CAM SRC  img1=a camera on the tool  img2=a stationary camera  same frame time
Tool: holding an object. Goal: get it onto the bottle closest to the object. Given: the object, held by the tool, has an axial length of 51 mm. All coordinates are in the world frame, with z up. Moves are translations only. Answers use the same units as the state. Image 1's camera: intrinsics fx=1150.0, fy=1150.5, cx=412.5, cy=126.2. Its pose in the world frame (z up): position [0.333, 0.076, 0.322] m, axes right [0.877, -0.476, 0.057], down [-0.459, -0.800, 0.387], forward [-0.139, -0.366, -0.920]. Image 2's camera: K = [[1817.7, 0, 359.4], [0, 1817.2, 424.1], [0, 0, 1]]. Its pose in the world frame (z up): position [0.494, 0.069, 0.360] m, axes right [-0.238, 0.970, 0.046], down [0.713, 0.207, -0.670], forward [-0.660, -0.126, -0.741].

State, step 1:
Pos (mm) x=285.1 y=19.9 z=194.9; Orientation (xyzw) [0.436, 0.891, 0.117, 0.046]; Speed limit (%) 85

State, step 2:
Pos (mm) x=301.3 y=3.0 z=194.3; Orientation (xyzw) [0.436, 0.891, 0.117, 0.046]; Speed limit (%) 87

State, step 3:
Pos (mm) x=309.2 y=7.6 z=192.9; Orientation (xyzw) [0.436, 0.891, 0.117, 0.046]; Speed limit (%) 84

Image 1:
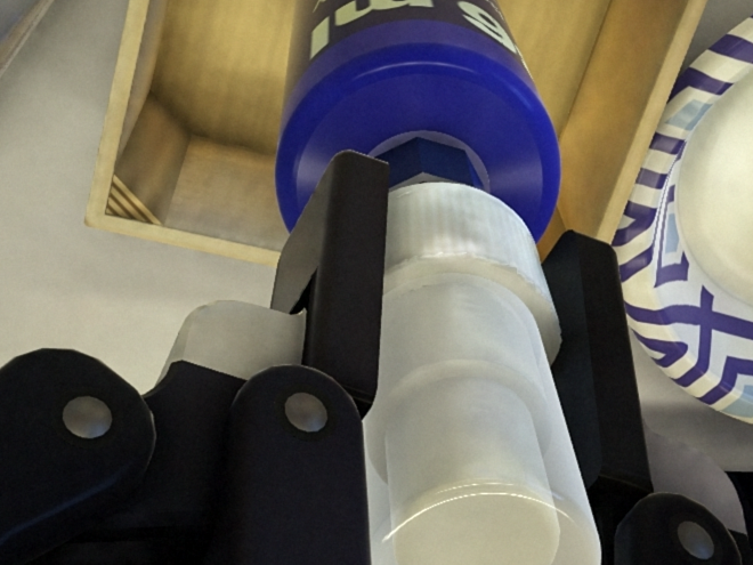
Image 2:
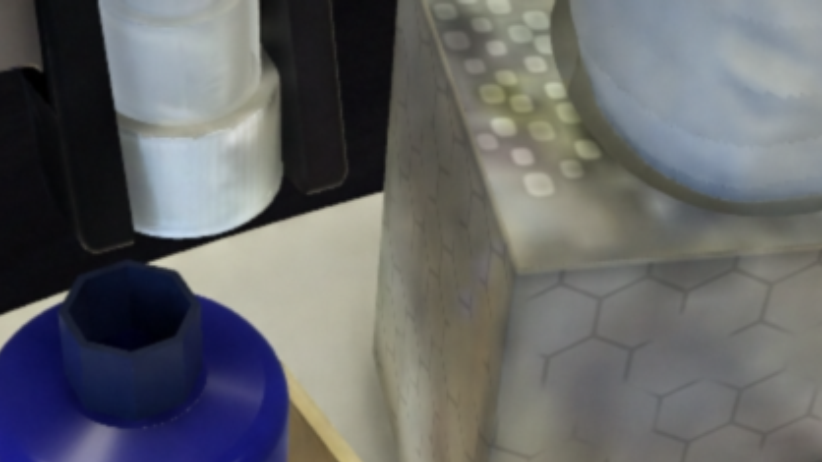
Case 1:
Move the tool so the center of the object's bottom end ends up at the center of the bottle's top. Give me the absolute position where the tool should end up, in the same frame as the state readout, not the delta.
x=305.0 y=-3.5 z=159.5
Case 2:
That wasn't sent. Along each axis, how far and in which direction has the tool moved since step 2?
x=7.9 y=4.6 z=-1.4
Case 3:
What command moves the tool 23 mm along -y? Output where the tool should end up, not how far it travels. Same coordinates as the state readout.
x=309.2 y=-15.4 z=192.9
